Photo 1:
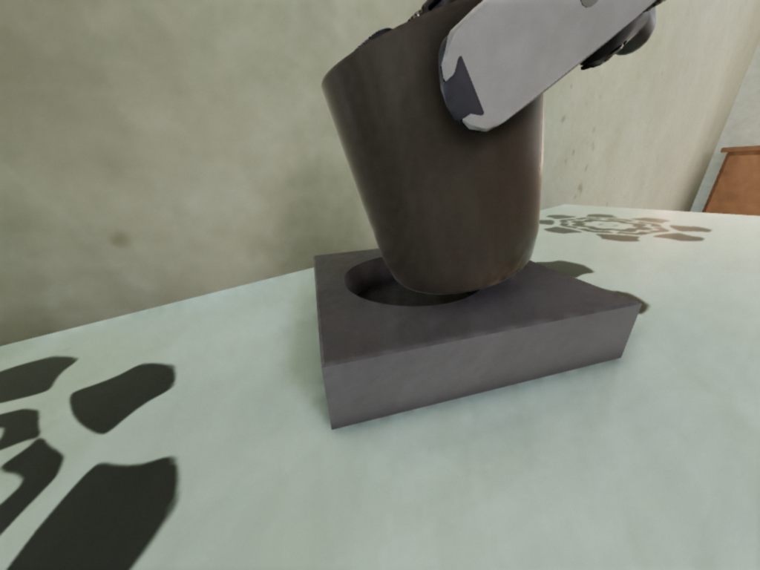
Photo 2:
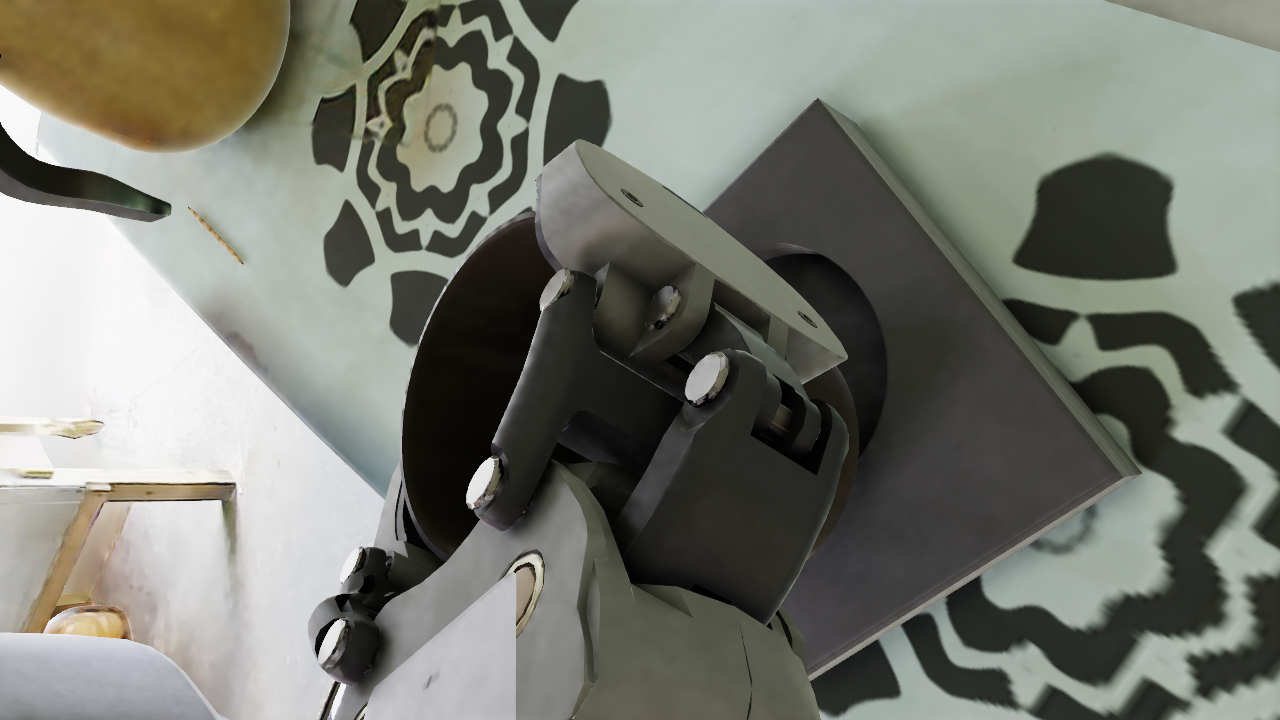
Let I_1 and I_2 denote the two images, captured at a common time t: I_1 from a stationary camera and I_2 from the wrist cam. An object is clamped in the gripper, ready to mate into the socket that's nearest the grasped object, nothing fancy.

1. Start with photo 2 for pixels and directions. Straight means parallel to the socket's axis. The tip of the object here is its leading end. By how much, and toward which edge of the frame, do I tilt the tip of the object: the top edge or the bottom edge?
10.6° toward the top edge

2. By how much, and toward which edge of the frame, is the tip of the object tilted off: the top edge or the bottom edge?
10.6° toward the bottom edge

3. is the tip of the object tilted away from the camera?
no

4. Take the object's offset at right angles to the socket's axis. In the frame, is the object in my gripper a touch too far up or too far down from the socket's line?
down

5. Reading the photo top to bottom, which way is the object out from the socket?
Toward the bottom

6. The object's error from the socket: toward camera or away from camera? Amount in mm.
Toward camera, 4.2 mm.

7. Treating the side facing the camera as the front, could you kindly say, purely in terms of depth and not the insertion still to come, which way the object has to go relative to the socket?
Toward the back
